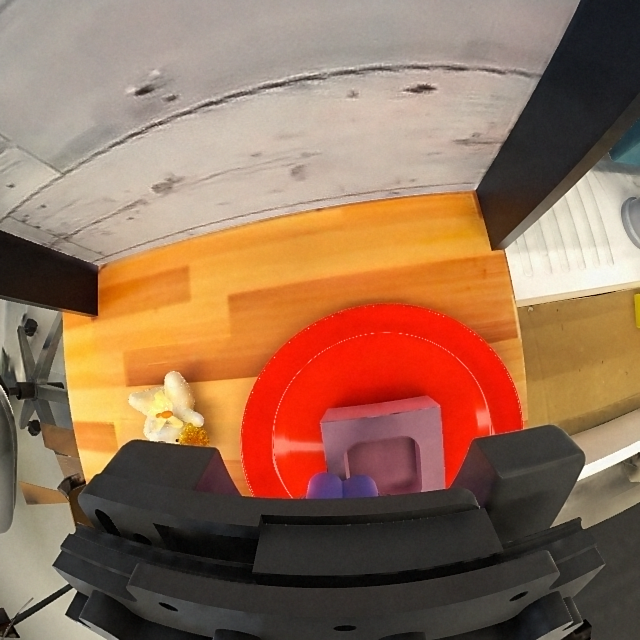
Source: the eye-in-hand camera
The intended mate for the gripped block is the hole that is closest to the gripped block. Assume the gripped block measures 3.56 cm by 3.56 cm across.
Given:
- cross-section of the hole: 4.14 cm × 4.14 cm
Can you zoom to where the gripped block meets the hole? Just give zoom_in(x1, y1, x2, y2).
zoom_in(230, 300, 500, 570)
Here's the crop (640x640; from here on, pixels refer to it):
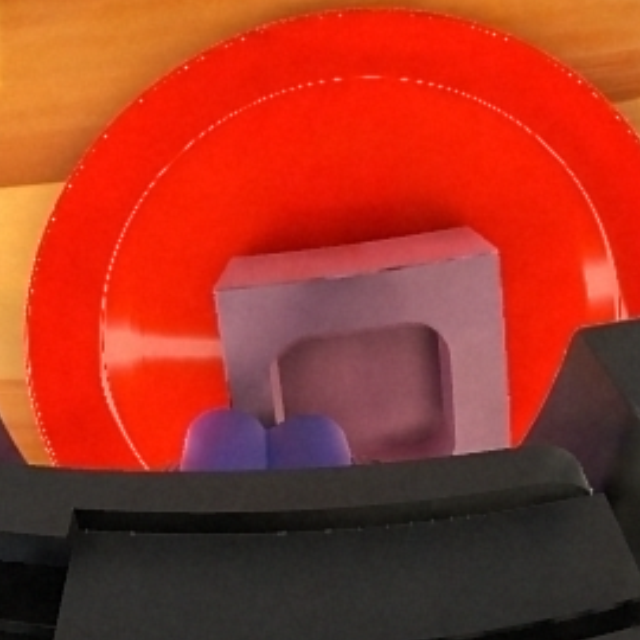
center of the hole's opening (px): (365, 411)
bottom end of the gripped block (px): (262, 480)
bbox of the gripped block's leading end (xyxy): [177, 403, 350, 548]
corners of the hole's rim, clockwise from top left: (265, 339), (447, 315), (457, 474), (285, 495)
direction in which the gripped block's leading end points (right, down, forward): [0.05, 0.11, 0.99]
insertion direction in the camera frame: [0.14, 0.08, 0.99]
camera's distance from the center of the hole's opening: 18.1 cm
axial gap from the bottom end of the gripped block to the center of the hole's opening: 9.6 mm
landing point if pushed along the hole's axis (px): (265, 462)
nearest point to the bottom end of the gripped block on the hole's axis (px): (367, 427)

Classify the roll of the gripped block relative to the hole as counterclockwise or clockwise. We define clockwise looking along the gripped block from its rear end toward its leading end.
clockwise

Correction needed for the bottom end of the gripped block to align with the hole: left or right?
right

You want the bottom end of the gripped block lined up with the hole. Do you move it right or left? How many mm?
22.9 mm right

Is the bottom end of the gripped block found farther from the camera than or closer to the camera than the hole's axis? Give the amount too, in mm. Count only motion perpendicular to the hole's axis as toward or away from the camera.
13.7 mm farther

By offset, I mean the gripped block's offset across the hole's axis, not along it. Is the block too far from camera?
Yes

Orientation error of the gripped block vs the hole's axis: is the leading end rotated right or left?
left

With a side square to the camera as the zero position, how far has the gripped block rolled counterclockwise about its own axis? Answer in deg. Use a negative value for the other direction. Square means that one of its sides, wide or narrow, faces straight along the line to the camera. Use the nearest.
-8
